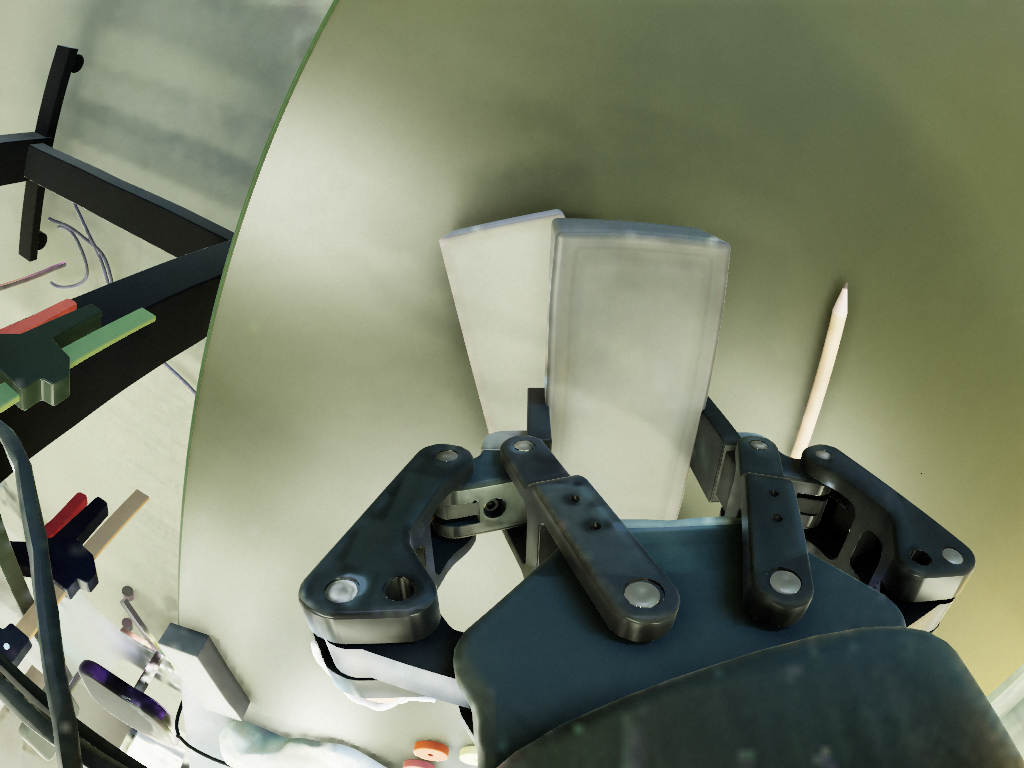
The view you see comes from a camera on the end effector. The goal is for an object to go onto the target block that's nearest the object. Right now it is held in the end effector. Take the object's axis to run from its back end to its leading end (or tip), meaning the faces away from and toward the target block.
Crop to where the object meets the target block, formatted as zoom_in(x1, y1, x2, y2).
zoom_in(320, 90, 850, 620)
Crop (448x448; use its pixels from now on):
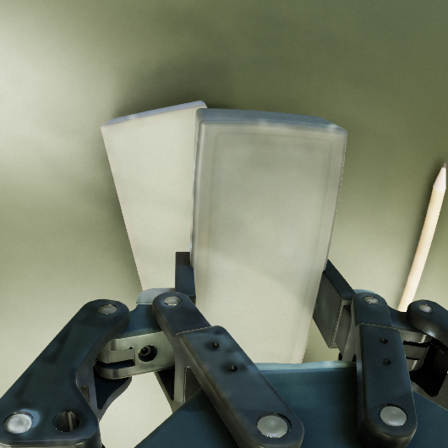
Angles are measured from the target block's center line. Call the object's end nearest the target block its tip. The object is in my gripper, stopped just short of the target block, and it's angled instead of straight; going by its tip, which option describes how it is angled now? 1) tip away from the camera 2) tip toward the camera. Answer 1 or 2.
2
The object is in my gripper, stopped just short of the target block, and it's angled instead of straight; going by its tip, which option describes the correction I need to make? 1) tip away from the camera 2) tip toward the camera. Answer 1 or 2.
1
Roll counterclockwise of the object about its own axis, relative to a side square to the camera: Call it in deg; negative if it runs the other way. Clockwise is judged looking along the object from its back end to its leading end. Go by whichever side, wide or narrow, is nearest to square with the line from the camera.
-20.9
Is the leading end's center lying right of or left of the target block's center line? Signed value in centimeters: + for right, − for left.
+2.9
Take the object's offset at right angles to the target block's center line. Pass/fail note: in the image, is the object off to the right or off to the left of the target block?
Off to the right
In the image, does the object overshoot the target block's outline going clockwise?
Yes.
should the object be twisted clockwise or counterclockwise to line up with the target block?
counterclockwise
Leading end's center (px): x=246, y=257
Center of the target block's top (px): x=179, y=241
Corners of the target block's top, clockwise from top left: x=100, y=127, x=207, y=105, x=243, y=334, x=157, y=347
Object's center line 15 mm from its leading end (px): x=251, y=274
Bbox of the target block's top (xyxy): [100, 105, 243, 347]
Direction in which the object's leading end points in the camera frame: [0.04, -0.44, 0.90]
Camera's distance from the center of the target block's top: 20.3 cm
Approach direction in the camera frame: [0.04, -0.41, 0.91]
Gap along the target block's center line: 2.4 cm
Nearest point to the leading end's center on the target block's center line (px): x=179, y=263
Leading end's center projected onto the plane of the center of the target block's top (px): x=239, y=235
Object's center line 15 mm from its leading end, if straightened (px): x=251, y=273
